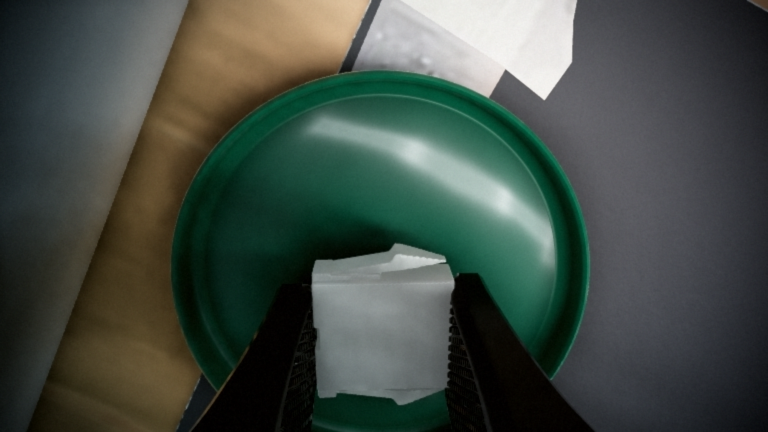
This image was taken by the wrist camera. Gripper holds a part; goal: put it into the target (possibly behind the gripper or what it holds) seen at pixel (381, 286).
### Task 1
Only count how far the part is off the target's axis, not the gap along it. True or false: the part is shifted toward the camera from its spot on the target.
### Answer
False
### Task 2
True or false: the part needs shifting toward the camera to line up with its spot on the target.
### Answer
True
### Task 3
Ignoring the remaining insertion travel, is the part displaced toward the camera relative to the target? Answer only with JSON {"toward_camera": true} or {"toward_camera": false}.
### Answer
{"toward_camera": false}
